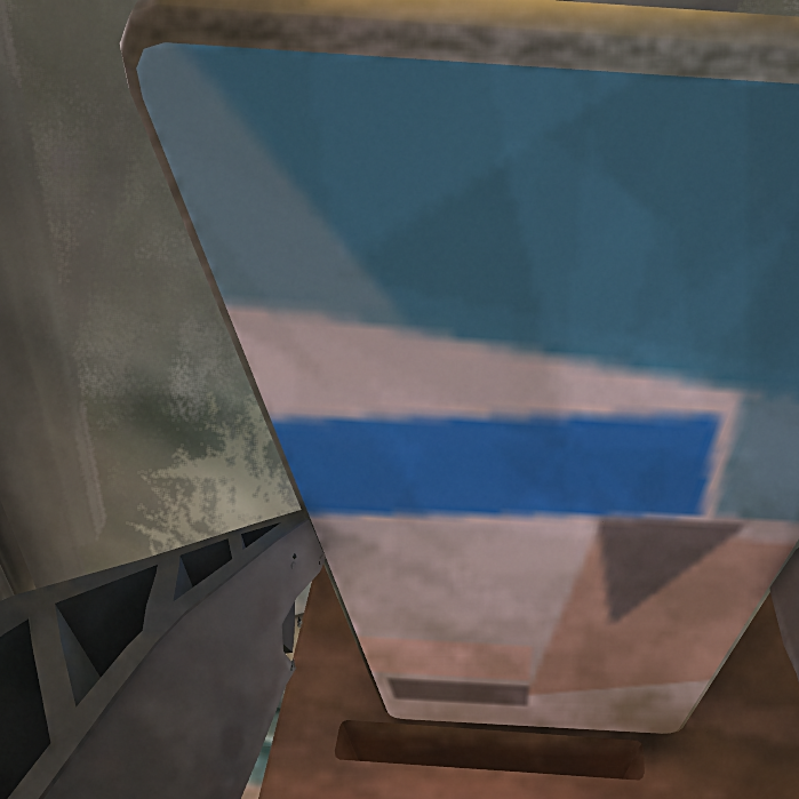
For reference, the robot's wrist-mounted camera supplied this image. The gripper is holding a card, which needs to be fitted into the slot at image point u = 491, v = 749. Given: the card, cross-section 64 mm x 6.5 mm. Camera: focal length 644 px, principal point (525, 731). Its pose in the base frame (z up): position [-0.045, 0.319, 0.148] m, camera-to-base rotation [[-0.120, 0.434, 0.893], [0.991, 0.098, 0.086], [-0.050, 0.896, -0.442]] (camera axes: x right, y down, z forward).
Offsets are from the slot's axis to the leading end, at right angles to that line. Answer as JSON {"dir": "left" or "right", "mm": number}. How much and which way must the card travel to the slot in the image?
{"dir": "left", "mm": 8}
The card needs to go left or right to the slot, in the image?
Left
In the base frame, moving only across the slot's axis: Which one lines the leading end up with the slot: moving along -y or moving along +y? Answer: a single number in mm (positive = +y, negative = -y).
-9
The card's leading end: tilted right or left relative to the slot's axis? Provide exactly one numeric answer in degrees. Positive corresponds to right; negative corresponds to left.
2
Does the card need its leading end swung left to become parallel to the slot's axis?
Yes
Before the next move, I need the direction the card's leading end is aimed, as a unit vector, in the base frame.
[0.99, 0.09, -0.05]
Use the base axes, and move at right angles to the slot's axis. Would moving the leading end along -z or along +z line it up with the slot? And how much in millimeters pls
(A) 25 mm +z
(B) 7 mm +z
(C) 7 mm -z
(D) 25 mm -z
B
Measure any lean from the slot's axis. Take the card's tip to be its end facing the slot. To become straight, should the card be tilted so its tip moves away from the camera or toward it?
It should be tilted so its tip moves toward the camera.
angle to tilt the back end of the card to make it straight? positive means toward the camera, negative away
-3°
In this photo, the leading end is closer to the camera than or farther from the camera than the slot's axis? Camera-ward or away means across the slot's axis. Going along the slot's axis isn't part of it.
Farther
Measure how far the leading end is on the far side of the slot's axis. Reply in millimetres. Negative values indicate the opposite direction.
8
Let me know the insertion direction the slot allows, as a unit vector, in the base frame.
[1.00, 0.06, 0.00]
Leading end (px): (533, 715)
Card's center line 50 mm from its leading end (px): (547, 574)
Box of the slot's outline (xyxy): [333, 719, 644, 780]
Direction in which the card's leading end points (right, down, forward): [-0.03, 0.39, 0.92]
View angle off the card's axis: 25 degrees
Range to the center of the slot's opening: 14.1 cm
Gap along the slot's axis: 4 mm
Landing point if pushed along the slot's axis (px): (532, 722)
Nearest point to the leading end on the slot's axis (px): (492, 742)
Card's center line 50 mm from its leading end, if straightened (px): (558, 559)
